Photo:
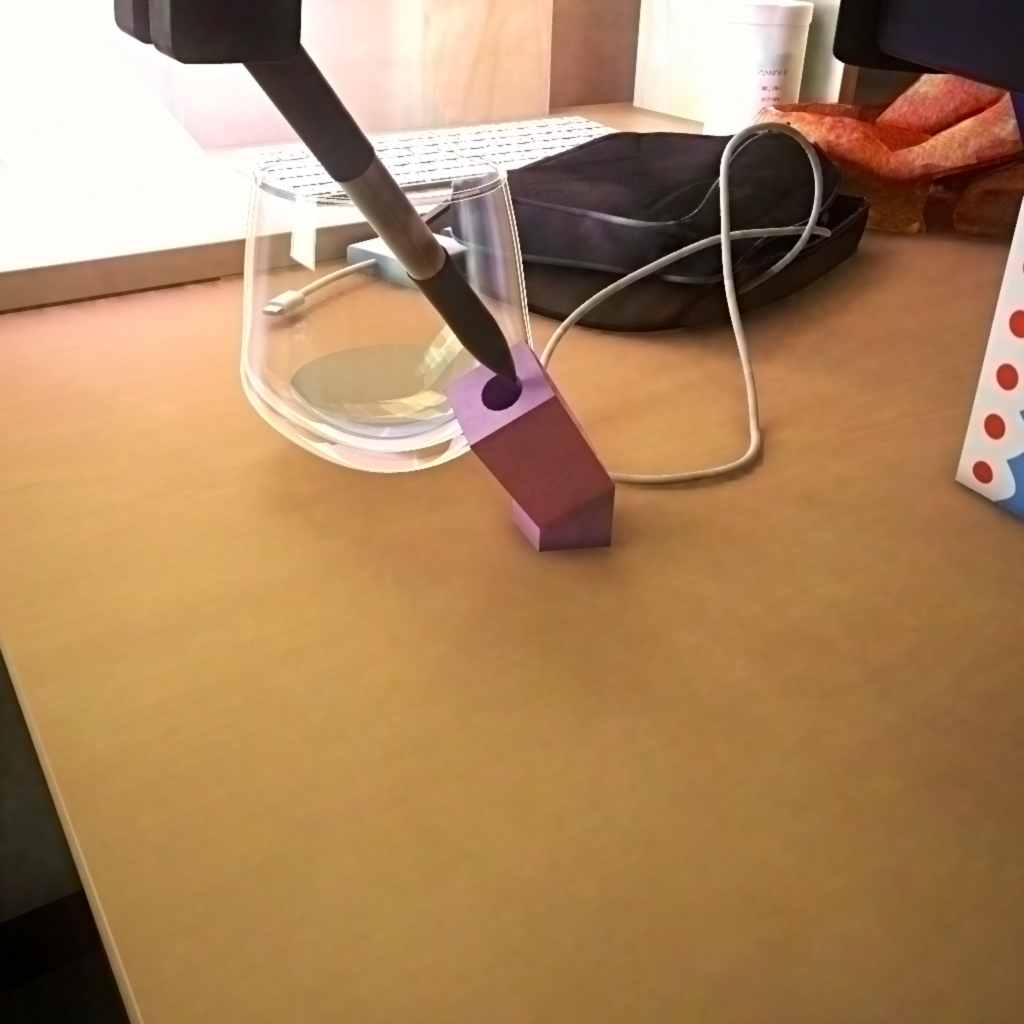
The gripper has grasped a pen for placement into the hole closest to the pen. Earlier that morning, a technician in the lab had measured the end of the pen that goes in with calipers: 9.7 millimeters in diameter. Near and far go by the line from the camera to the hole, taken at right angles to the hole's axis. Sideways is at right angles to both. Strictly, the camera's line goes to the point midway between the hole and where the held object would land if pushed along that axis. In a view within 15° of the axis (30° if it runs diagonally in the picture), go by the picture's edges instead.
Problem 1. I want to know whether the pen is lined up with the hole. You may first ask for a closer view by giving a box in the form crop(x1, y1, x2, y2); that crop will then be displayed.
crop(460, 280, 590, 410)
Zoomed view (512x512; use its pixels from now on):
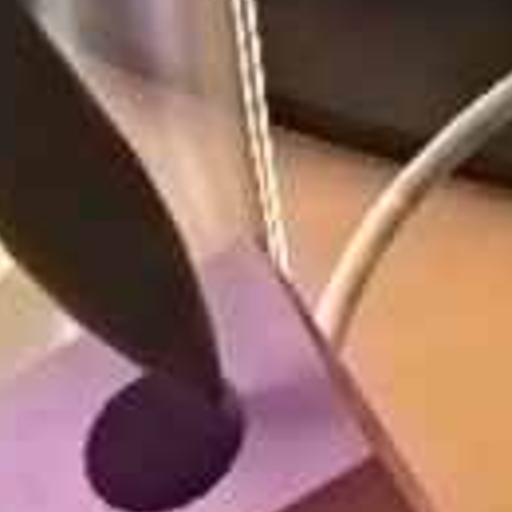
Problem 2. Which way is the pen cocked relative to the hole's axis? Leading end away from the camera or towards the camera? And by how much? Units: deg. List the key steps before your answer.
Leading end at (215, 396)
20 mm back along its center line: (92, 231)
If it were straight, that would be at (90, 219)
The difference has a component of 10.3 px towards the camera
At about 12.17 px/mm, that's 10.3 / 12.17 = 0.8 mm
Its tail end leans asin(0.8 / 20) = 2° that way, so its leading end points away from the camera
Answer: 2° away
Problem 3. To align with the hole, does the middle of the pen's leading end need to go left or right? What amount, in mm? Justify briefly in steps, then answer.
Leading end at (215, 396), hole at (164, 439)
Gap along the axis ≈ 1.7 mm
Pushed straight in, it lands at (224, 410)
Its miss has a component of 65.7 px right
Scale that way ≈ 15.43 px/mm
Offset = 65.7 / 15.43 = 4.3 mm
Answer: 4.3 mm left
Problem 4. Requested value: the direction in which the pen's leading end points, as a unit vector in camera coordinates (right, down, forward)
[0.37, 0.39, 0.84]
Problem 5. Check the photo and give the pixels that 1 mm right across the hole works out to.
15.4
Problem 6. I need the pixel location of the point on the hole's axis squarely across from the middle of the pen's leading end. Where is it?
(154, 425)
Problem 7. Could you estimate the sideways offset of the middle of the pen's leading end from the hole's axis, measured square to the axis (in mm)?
4.4
